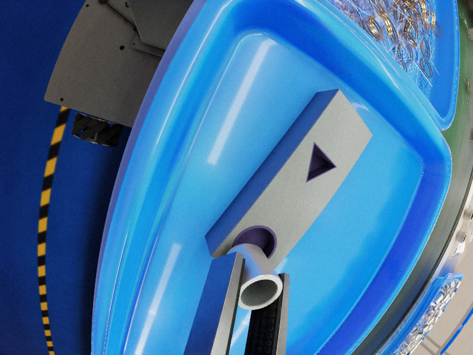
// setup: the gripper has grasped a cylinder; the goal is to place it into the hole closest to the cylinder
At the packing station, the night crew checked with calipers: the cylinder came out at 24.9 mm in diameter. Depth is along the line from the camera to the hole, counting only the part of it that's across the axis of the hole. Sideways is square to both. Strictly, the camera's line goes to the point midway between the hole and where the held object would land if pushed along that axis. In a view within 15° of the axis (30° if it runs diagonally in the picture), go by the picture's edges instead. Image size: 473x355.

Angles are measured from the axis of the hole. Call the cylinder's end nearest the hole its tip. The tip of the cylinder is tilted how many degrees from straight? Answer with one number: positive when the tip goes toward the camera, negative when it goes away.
+3°
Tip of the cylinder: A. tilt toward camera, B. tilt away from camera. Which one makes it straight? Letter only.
B
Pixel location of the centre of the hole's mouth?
(254, 247)
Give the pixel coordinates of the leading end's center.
(242, 257)
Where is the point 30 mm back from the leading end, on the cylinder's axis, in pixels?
(258, 292)
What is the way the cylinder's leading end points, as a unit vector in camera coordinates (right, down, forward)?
[-0.25, -0.29, 0.92]
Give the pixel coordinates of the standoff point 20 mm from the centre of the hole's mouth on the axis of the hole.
(267, 264)
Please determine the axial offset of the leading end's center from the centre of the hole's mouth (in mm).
4 mm
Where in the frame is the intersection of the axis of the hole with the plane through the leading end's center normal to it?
(257, 250)
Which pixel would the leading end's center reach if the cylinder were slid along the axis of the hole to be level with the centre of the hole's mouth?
(240, 254)
